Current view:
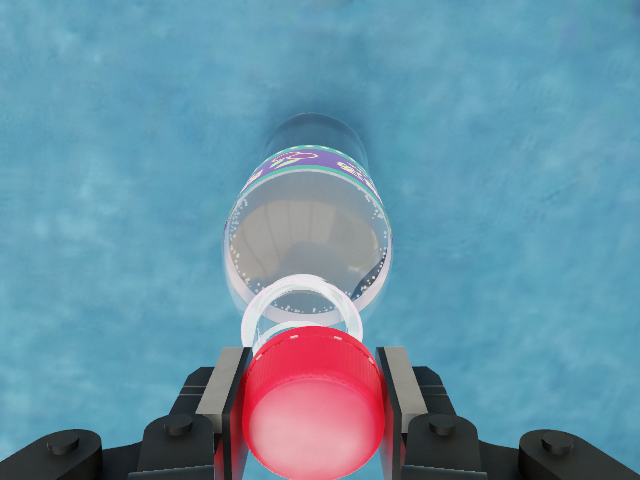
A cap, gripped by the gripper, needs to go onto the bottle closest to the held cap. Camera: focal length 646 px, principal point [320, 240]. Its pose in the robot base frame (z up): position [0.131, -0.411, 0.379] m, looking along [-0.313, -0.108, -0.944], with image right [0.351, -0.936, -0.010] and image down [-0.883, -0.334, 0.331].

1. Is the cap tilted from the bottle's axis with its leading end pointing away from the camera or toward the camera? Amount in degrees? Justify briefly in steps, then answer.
If it were straight, the cap would be seen about 32° from end-on
It's seen about 36° from end-on
Its back end leans 36 - 32 = 4° away from the camera, so its leading end points toward the camera
Answer: toward, 4 degrees

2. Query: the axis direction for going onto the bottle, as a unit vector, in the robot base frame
[0.00, 0.00, -1.00]

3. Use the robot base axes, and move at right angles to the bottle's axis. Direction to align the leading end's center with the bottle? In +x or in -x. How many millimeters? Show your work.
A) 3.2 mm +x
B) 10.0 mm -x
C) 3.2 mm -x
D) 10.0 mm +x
Move right ≈ -3.5 mm, along [0.30, -0.95, 0.00]
Move away from the camera ≈ 2.3 mm, along [-0.95, -0.30, 0.00]
x: -3.5 × 0.3 + 2.3 × -0.95 = -3.2 mm
Answer: C

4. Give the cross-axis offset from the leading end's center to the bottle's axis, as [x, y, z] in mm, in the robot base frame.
[-3.3, 2.7, 0.0]

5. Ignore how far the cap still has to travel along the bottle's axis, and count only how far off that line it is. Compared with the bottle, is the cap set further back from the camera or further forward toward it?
Further forward

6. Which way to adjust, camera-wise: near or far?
Far.
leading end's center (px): [313, 382]
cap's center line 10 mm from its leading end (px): [313, 410]
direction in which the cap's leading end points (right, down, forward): [-0.01, -0.40, 0.92]
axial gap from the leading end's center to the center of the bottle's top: 11.2 mm
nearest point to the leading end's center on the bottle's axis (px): [297, 390]
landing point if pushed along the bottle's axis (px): [314, 358]
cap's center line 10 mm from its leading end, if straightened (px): [312, 407]
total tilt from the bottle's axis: 4 degrees
